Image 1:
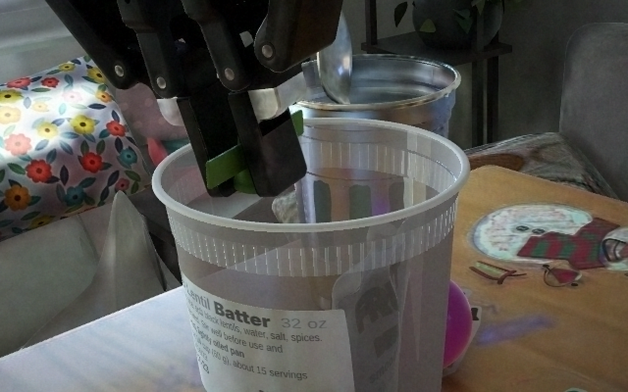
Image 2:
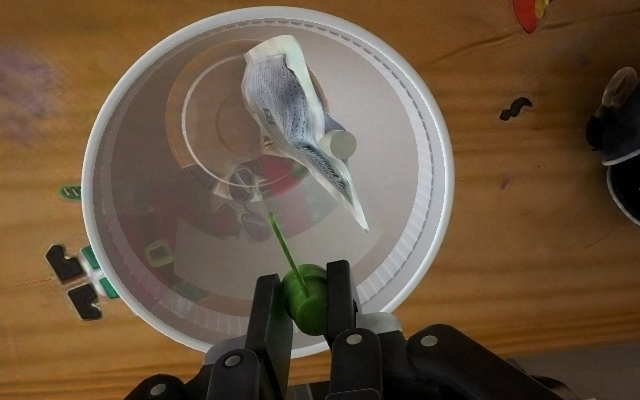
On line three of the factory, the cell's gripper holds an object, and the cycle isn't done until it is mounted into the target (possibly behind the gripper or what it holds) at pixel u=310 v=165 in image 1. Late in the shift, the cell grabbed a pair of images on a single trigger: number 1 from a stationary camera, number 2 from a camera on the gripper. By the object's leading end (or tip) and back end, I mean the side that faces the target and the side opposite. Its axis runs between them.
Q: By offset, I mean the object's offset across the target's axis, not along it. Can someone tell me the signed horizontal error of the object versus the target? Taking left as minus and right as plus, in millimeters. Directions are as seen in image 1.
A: -18.3 mm
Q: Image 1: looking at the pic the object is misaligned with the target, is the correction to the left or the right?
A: to the right
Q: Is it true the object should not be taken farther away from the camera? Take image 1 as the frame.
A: No
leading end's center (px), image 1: [260, 185]
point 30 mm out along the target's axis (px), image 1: [305, 87]
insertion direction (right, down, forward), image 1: [0.05, 0.93, 0.36]
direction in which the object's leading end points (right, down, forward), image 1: [0.04, 0.94, 0.34]
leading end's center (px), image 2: [307, 289]
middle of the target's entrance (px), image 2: [278, 200]
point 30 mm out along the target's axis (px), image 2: [290, 233]
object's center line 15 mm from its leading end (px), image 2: [314, 309]
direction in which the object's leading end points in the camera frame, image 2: [-0.16, -0.27, 0.95]
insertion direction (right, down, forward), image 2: [-0.17, -0.29, 0.94]
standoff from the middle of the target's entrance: 2.8 mm
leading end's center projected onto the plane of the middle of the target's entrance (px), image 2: [305, 285]
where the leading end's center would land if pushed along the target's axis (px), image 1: [260, 193]
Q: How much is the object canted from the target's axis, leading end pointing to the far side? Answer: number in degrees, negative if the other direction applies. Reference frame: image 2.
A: 1
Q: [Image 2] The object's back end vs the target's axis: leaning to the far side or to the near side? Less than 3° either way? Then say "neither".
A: neither
